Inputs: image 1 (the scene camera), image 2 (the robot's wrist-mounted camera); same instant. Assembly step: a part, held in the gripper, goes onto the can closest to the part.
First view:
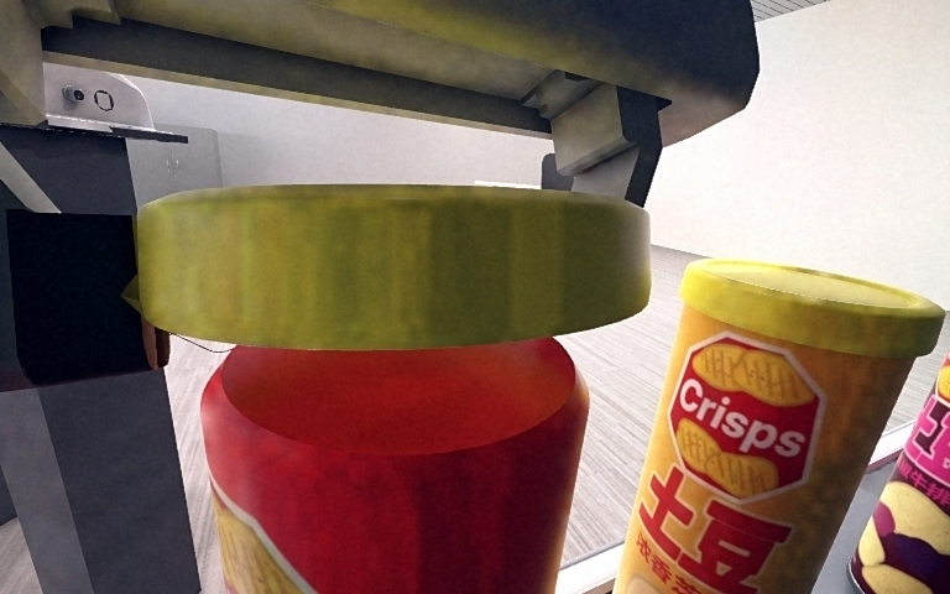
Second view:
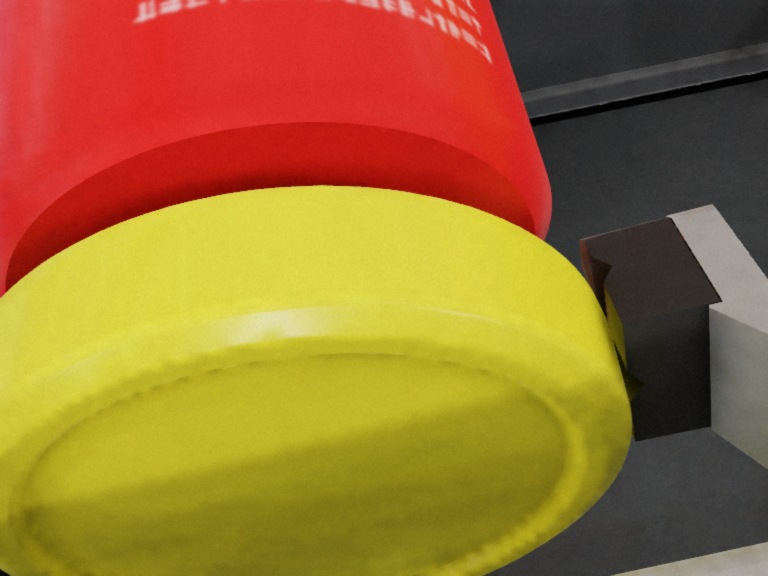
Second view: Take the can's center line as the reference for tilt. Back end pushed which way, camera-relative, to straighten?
Away from the camera.

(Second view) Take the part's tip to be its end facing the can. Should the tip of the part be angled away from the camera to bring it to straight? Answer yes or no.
no

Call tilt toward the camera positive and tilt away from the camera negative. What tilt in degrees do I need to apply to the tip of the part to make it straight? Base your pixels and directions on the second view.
+9°

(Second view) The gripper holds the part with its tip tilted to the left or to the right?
The tip is tilted to the right.

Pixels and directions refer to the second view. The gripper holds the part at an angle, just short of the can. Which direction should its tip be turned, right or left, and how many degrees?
Left, 2 degrees

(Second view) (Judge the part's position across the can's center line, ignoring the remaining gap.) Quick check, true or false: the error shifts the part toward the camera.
False

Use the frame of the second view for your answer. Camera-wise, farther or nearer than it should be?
Farther

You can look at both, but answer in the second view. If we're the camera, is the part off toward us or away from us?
away from us
